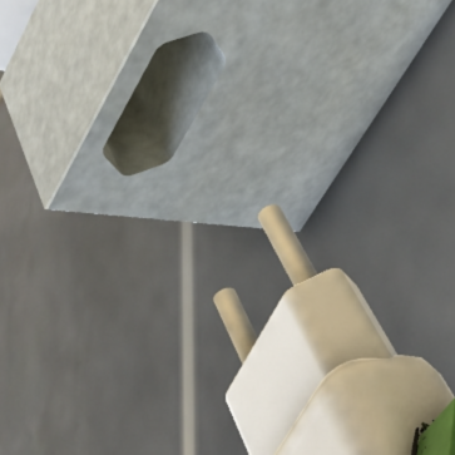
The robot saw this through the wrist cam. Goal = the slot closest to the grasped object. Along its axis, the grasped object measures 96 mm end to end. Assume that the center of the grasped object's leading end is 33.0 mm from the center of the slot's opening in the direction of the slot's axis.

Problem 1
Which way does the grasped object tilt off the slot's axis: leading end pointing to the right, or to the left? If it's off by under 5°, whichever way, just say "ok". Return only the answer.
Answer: ok

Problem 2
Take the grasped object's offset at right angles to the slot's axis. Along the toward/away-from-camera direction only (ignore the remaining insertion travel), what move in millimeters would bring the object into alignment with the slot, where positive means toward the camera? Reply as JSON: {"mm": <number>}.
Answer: {"mm": 5.7}

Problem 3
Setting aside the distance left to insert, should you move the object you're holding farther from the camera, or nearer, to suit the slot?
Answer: Nearer

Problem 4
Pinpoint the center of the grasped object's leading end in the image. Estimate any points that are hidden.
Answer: (246, 255)

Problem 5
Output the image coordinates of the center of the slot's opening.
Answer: (164, 106)

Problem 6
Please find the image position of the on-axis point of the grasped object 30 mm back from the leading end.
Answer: (325, 412)

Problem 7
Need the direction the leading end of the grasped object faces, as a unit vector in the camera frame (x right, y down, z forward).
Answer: [-0.45, -0.61, 0.65]

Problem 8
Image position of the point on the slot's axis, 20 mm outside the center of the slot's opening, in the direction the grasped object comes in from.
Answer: (204, 181)

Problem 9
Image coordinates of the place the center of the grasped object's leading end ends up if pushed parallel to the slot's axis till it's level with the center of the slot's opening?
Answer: (176, 126)
